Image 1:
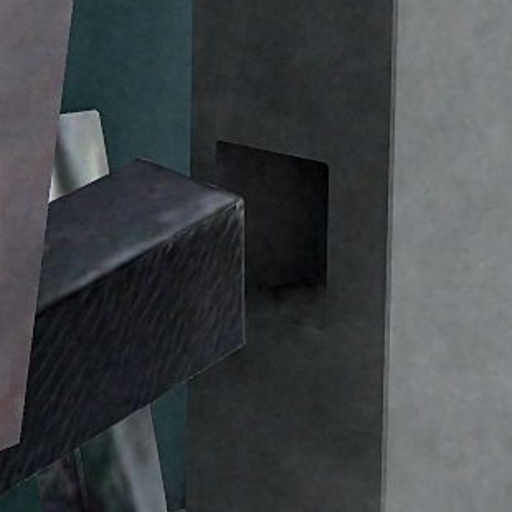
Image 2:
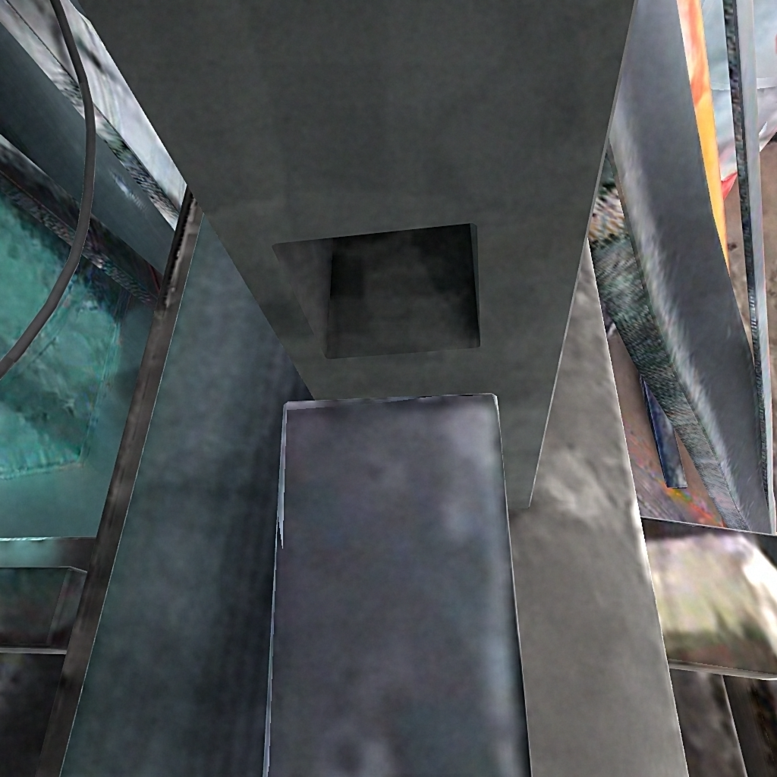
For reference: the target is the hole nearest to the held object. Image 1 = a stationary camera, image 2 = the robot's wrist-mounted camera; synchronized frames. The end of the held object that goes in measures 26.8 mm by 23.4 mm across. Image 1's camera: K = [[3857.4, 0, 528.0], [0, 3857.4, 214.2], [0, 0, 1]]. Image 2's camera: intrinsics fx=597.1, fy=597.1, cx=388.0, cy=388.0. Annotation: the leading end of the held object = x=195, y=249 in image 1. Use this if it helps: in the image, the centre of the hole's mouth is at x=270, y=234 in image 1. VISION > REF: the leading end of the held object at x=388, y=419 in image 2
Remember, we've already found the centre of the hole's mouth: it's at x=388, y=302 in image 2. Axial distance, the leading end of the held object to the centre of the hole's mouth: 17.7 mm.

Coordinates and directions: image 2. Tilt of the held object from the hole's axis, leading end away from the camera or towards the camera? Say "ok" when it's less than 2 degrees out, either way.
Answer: Towards
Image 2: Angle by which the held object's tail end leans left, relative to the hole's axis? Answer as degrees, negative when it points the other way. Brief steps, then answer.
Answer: Leading end at x=388, y=419
30 mm back along its center line: x=392, y=691
If it were straight, that would be at x=388, y=699
The difference has a component of 4.1 px right
At about 9.69 px/mm, that's 4.1 / 9.69 = 0.4 mm
Its tail end leans asin(0.4 / 30) = 1° that way, so its leading end points left
Answer: -1
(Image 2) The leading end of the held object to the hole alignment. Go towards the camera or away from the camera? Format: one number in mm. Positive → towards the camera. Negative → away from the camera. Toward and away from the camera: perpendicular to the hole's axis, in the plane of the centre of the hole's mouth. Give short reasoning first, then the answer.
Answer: Image 2: leading end at x=388, y=419, hole at x=388, y=302
Image 1: leading end at x=195, y=249, hole at x=270, y=234
Let g be the gap along the axis, d the offset away from image 2's camera, and s the offset to the right in image 2
s ≈ -0.1 mm
In image 2 it looks 14.0 mm out along the axis: 0.82 g + 0.58 d = 14.0
In image 1 it looks -0.7 mm across the axis (down is positive): 0.87 d + 0.48 s = -0.7
Solving: g = 17.6 mm, d = -0.7 mm
Answer: -0.7
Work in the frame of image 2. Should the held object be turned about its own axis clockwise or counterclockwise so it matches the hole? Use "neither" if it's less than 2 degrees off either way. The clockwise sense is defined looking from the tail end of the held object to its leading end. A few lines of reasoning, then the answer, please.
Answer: Across its leading end, its midline runs from x=299, y=420 to x=476, y=418
Matched to the hole, that would run from x=302, y=423 to x=477, y=415
So it's rolled about 10° clockwise
Answer: Counterclockwise
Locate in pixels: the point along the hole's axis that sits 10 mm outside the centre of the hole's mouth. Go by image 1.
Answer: x=228, y=245
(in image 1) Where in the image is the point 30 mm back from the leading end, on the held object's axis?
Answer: x=61, y=323
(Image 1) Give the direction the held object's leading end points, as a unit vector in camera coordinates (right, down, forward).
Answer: [0.62, -0.37, 0.69]
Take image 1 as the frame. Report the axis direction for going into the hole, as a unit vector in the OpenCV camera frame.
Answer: [0.61, -0.16, 0.77]
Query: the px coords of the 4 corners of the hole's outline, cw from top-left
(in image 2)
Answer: x=270, y=244, x=477, y=222, x=480, y=347, x=326, y=359
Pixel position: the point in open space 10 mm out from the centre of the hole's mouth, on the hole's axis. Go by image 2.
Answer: x=389, y=367
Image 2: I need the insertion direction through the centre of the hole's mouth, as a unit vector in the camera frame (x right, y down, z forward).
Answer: [0.00, -0.89, 0.46]
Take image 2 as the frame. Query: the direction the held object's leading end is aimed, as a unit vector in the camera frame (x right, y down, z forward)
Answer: [-0.02, -0.97, 0.25]
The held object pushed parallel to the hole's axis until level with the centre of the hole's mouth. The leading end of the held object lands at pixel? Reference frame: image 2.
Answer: x=388, y=299
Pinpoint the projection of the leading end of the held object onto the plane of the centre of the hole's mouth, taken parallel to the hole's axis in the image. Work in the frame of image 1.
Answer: x=270, y=230
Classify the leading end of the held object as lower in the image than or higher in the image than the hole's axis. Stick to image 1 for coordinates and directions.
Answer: Higher
